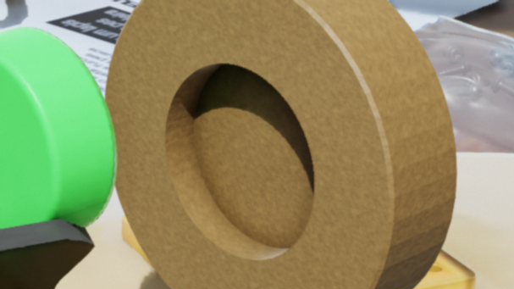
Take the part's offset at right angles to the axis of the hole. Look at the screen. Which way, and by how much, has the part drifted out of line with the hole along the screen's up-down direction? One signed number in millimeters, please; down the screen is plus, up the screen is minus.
-14.5 mm

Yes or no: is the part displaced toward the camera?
No

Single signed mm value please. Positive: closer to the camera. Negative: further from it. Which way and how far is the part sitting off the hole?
-6.9

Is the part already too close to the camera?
No
